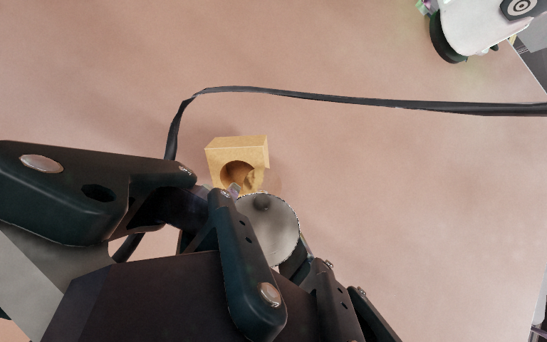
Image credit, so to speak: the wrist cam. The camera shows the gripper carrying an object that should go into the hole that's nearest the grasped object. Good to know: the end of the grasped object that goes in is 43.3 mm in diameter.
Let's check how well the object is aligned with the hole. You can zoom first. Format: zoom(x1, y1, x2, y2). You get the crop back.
zoom(130, 102, 370, 342)
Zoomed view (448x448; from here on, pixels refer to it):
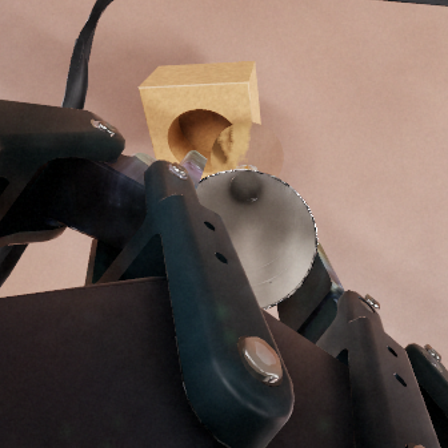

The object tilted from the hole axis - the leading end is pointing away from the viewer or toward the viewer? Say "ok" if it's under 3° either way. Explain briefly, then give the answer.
Leading end at (247, 157)
50 mm back along its center line: (245, 181)
If it were straight, that would be at (236, 211)
The difference has a component of 27.6 px toward the viewer
At about 1.68 px/mm, that's 27.6 / 1.68 = 16.4 mm
Its rear end leans asin(16.4 / 50) = 19° that way, so its leading end points away from the viewer
Answer: away

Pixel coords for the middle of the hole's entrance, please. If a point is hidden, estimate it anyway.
(203, 142)

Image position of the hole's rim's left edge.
(168, 131)

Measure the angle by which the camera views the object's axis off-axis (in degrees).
13

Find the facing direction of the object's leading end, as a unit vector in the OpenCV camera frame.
[-0.04, -0.16, 0.99]

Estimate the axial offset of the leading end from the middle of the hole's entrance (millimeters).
8.9

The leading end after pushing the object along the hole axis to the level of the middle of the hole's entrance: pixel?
(248, 150)

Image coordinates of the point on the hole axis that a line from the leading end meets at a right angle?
(200, 149)
